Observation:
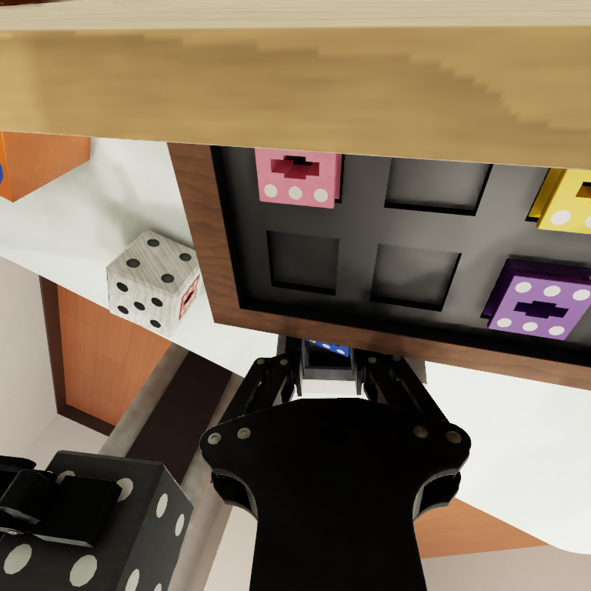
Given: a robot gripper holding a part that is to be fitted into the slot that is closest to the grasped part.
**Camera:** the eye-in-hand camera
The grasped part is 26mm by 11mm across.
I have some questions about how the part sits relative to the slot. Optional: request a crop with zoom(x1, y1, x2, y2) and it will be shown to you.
zoom(280, 310, 380, 410)
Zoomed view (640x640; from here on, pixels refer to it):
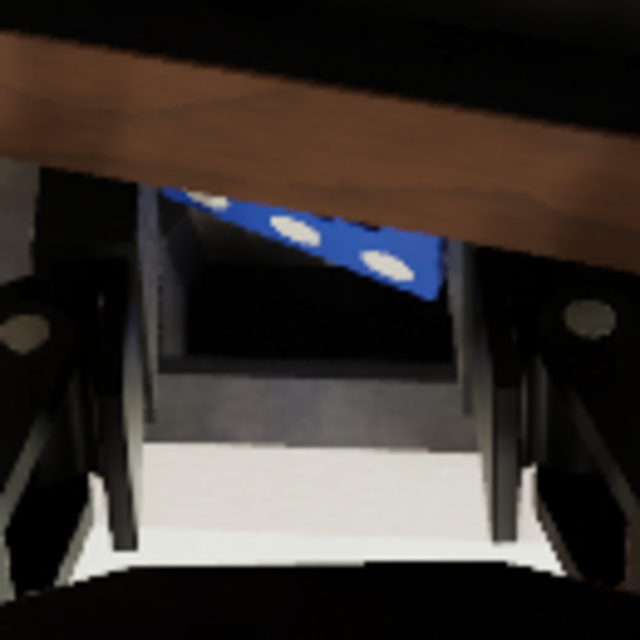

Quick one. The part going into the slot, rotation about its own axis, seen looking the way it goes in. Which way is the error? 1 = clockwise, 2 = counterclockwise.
1

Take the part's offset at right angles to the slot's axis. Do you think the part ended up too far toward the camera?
No

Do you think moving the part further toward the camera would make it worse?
No

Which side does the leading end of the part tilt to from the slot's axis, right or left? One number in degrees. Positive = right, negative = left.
-4

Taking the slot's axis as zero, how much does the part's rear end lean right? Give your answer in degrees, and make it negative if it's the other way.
4

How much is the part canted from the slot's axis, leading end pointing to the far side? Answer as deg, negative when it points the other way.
-2

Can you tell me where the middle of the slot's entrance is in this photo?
(321, 284)

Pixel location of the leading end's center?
(318, 198)

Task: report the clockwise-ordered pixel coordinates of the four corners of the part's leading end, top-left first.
(205, 96), (482, 200), (439, 306), (158, 196)

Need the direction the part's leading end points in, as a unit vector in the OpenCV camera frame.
[0.09, 0.50, 0.86]

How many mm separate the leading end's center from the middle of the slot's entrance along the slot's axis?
3.5 mm

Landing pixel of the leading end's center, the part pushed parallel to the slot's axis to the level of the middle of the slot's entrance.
(321, 211)
